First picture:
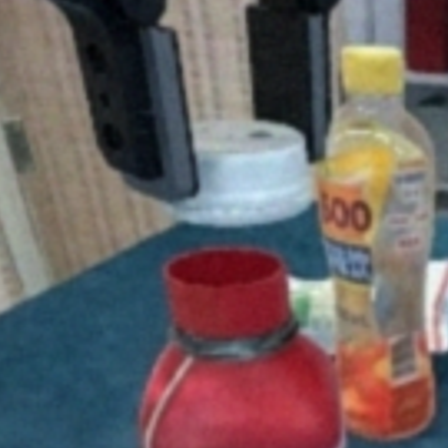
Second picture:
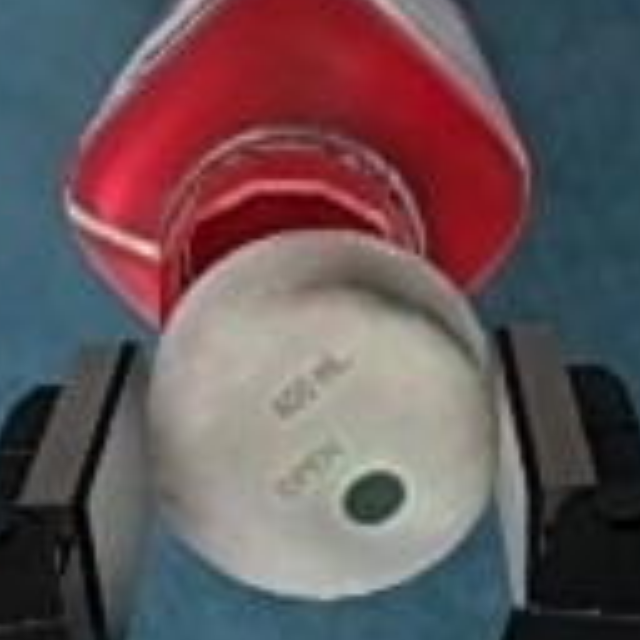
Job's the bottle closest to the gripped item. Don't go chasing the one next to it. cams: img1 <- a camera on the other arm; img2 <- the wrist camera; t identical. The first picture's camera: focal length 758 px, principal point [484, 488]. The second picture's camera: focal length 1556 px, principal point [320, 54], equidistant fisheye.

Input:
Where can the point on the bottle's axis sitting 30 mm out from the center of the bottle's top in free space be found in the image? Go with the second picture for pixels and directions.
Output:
[280, 404]

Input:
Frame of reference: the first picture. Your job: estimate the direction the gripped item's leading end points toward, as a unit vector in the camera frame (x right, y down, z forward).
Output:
[-0.04, 0.80, 0.60]

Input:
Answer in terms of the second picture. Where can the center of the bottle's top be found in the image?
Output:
[287, 304]

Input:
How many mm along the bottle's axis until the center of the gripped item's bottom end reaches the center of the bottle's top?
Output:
17.8 mm

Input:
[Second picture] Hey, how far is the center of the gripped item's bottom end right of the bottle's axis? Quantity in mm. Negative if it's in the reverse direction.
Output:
5.0

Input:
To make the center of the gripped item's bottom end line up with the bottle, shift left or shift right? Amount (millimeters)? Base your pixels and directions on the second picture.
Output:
5.0 mm left

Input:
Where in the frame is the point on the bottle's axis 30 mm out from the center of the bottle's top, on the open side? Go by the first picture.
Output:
[209, 157]

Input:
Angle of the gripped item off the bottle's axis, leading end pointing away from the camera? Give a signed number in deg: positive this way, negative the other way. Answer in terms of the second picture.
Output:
-0.2

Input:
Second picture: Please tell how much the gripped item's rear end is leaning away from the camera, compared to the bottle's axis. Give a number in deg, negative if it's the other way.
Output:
0.2

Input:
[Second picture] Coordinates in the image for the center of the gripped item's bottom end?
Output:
[324, 385]

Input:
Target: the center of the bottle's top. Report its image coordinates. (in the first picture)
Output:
[225, 267]

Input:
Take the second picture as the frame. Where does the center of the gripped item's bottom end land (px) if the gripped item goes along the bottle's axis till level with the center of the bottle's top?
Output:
[324, 327]

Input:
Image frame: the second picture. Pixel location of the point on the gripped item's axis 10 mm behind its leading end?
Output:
[321, 422]

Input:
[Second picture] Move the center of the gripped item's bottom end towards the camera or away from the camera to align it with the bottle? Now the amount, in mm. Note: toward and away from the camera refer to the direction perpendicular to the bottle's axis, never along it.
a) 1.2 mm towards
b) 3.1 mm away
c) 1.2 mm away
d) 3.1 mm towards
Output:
d

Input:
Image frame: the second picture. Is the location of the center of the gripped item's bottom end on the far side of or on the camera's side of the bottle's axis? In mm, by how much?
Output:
3.1 mm to the far side

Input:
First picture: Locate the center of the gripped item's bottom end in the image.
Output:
[237, 203]

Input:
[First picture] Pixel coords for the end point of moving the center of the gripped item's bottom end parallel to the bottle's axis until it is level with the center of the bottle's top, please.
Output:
[245, 265]
